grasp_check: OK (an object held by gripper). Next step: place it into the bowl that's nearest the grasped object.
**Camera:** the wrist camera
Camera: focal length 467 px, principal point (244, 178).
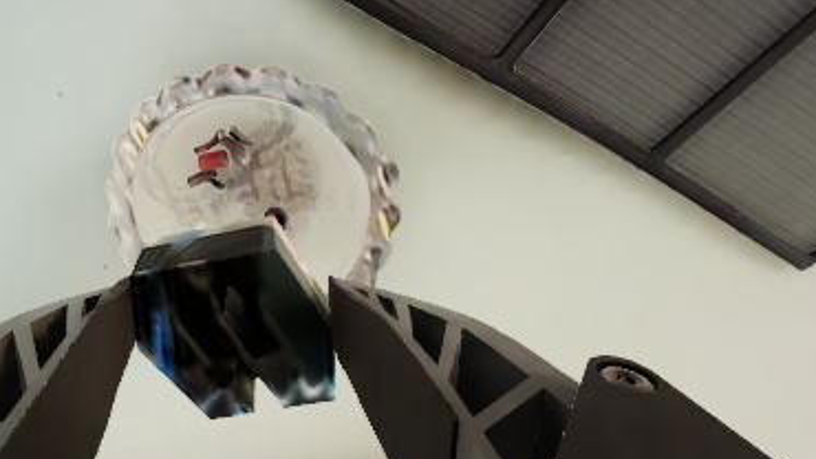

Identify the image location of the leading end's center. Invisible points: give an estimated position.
(238, 301)
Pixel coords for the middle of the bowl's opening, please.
(246, 221)
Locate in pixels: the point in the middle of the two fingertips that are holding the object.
(236, 314)
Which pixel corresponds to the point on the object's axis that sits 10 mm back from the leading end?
(239, 326)
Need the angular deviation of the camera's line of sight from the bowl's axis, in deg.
33
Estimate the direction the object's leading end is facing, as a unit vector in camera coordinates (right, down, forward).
[-0.03, -0.38, 0.92]
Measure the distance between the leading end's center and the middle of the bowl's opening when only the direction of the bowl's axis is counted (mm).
20
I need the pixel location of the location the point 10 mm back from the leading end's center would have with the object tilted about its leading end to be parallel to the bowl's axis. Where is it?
(232, 328)
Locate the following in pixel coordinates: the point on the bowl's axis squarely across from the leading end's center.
(234, 260)
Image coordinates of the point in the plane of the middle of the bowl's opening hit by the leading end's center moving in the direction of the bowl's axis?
(249, 259)
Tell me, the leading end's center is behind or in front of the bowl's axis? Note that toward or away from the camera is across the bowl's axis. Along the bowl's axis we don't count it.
behind
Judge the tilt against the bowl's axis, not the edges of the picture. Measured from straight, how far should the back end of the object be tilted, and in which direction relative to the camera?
6°, away from the camera
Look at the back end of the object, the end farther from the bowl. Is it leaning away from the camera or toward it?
Toward it
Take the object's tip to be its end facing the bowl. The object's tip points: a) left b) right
a
